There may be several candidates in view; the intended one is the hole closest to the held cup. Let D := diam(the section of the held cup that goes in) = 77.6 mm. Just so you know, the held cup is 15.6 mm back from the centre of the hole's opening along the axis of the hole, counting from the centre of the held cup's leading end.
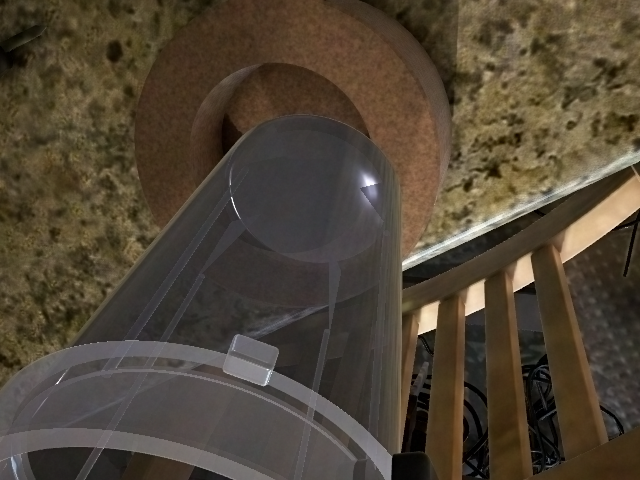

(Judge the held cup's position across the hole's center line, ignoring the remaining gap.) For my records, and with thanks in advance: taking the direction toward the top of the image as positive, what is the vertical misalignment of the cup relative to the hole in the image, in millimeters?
-9 mm

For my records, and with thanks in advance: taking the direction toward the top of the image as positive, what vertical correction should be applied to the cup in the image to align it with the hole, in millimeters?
+9 mm

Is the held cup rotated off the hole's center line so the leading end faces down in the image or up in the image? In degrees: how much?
15 degrees up

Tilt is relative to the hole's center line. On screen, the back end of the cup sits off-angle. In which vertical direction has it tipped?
Down

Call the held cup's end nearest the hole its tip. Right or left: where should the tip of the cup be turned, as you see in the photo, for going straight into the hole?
right

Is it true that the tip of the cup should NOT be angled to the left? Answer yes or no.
yes
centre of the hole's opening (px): (278, 162)
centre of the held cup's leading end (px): (310, 196)
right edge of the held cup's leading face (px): (401, 199)
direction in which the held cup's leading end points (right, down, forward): [0.18, -0.56, 0.81]
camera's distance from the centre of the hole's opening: 29.0 cm
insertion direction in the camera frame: [0.25, -0.32, 0.91]
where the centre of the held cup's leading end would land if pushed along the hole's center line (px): (320, 186)
